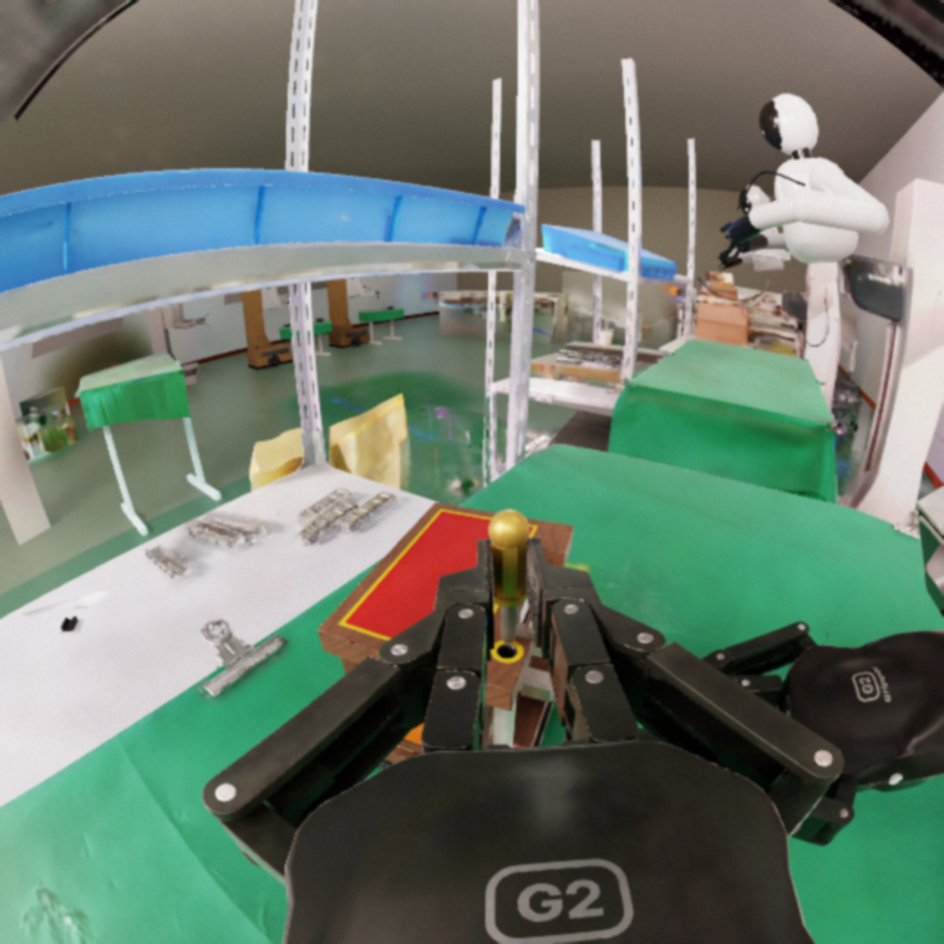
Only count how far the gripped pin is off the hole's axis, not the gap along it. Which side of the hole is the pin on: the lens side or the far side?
the far side
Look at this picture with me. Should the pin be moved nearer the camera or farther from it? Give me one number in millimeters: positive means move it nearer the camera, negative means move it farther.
+4.2 mm
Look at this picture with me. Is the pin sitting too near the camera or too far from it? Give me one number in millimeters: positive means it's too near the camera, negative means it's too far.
-4.2 mm
